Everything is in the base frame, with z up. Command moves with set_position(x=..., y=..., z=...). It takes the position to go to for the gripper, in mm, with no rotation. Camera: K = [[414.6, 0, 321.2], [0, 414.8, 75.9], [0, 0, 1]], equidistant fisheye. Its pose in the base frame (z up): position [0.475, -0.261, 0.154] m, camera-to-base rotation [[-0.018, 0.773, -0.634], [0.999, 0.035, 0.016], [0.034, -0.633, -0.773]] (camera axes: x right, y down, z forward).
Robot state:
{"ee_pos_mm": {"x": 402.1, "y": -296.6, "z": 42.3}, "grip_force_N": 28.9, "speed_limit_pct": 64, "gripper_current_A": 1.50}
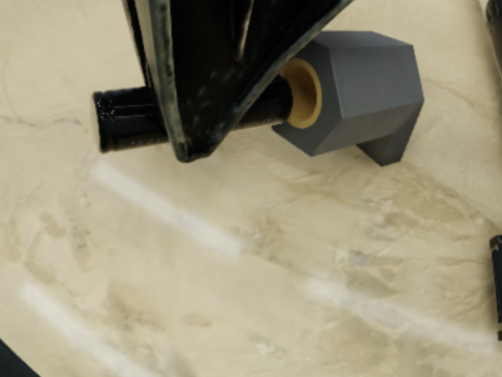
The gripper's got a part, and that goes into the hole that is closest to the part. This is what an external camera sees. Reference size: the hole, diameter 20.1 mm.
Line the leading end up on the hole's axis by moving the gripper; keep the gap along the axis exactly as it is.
set_position(x=403.9, y=-292.7, z=46.8)
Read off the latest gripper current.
1.50 A
